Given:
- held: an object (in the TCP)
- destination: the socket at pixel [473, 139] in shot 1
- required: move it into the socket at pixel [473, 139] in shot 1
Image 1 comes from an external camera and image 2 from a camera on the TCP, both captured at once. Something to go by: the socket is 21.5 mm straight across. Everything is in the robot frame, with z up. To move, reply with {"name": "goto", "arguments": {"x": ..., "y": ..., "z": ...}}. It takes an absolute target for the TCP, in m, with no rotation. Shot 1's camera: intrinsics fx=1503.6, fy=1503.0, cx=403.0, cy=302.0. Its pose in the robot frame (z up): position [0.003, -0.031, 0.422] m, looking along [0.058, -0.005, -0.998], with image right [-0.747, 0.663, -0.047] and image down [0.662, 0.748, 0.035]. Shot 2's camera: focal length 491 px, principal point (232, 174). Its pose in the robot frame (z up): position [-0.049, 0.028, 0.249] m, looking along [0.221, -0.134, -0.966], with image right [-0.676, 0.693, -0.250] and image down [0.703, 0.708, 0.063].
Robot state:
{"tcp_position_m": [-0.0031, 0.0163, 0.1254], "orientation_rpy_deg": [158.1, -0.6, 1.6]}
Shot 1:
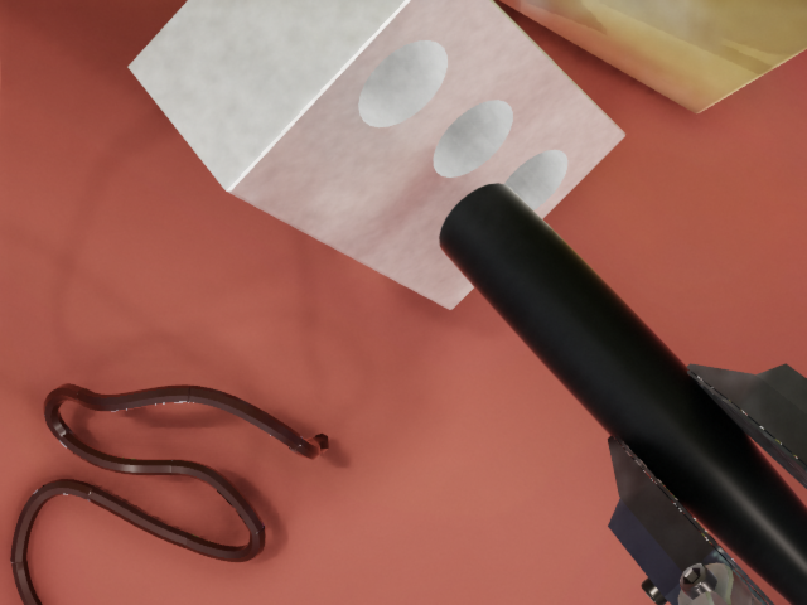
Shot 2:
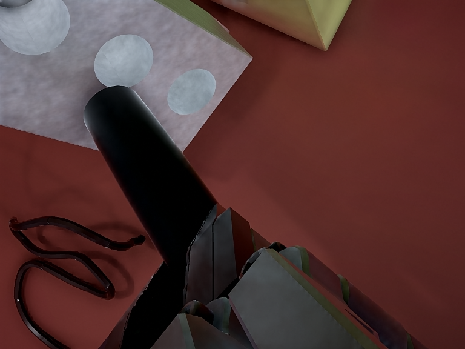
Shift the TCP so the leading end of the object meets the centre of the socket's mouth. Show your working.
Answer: Now at [-0.0031, 0.0163, 0.1254]
Move by [-0.0114, -0.0130, -0.0121]
x: -0.0031 - 0.0114 = -0.0145
y: 0.0163 - 0.0130 = 0.0033
z: 0.1254 - 0.0121 = 0.1133
=> {"name": "goto", "arguments": {"x": -0.0145, "y": 0.0033, "z": 0.1133}}
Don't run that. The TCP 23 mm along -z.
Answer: {"name": "goto", "arguments": {"x": -0.0031, "y": 0.0163, "z": 0.1024}}
